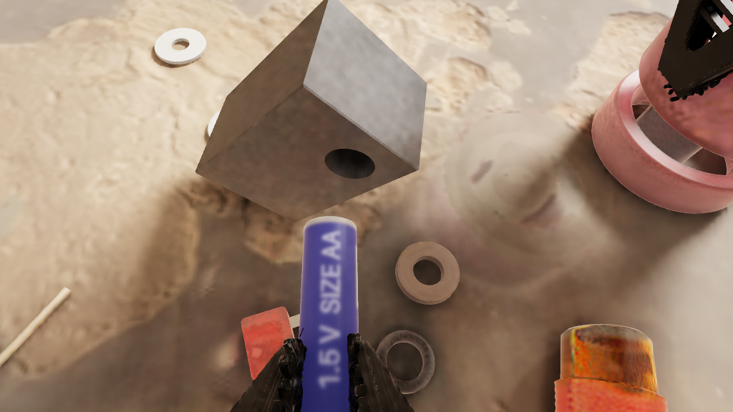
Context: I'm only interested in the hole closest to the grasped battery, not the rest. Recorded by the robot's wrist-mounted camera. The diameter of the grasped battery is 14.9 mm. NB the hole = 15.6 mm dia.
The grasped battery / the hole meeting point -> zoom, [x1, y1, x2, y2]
[140, 22, 530, 412]
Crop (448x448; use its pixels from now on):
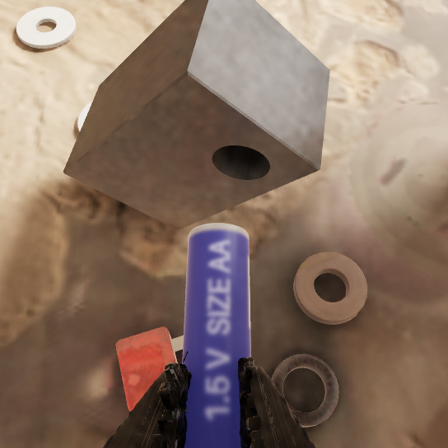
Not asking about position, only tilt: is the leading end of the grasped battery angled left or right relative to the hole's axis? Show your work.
Leading end at x=218, y=229
30 mm back along its center line: x=217, y=352
If it were straight, that would be at x=193, y=350
The difference has a component of 23.5 px right
At about 4.56 px/mm, that's 23.5 / 4.56 = 5.2 mm
Its rear end leans asin(5.2 / 30) = 10° that way, so its leading end points left
Answer: left
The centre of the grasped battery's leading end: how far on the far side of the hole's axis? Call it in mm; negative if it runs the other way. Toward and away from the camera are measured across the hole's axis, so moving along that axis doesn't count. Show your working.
Leading end at x=218, y=229, hole at x=241, y=163
Gap along the axis ≈ 19.5 mm
Pushed straight in, it lands at x=232, y=166
Its miss has a component of 4.3 px away from the camera
Scale that way ≈ 2.08 px/mm
Offset = 4.3 / 2.08 = 2.1 mm
Answer: 2.1
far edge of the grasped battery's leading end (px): x=216, y=240
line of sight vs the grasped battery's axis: 64°
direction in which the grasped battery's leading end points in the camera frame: [-0.03, -0.88, 0.47]
